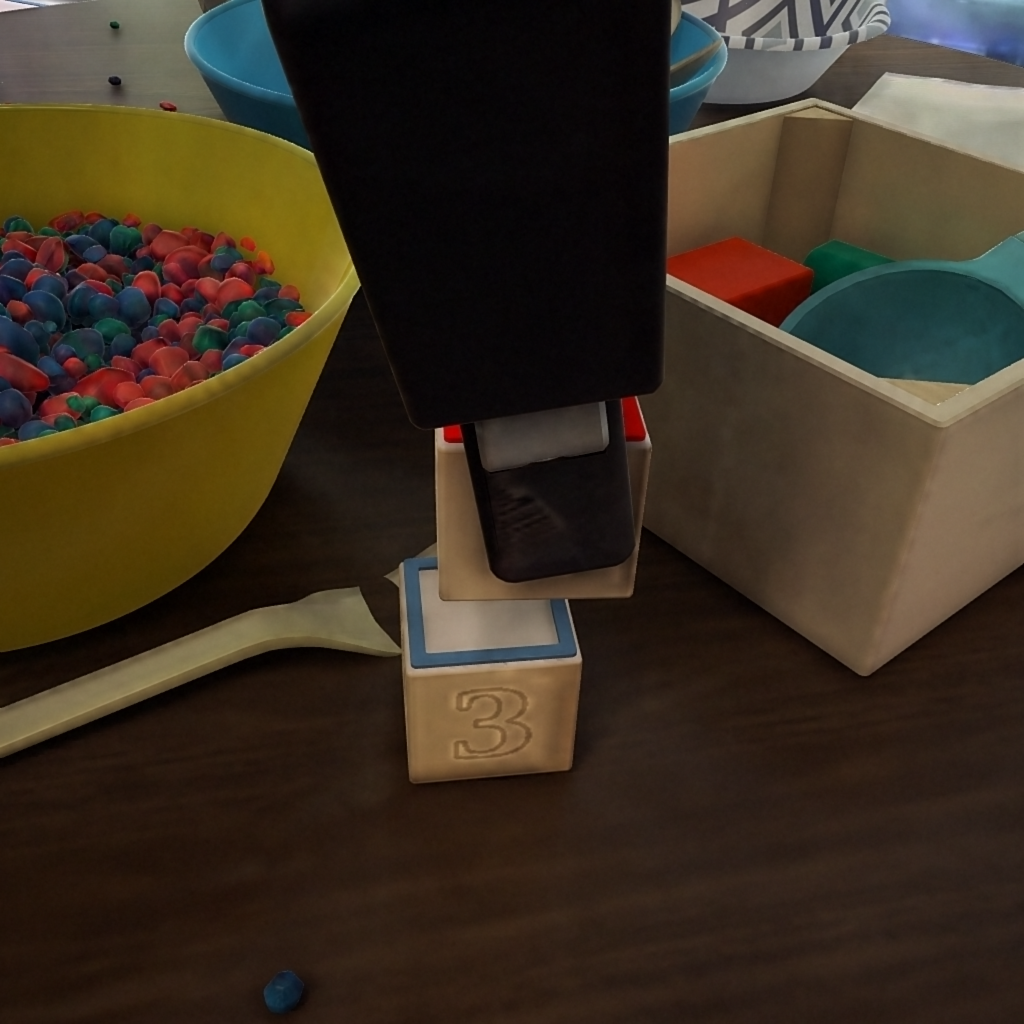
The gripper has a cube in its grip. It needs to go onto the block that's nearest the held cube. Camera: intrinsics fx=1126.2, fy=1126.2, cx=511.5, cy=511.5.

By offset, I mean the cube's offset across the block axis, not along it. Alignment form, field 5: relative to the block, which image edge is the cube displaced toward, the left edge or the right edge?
Right edge
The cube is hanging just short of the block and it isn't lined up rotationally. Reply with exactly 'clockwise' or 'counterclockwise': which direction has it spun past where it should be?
clockwise
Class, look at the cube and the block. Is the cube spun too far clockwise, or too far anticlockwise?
clockwise
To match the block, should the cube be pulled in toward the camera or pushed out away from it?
Pushed out
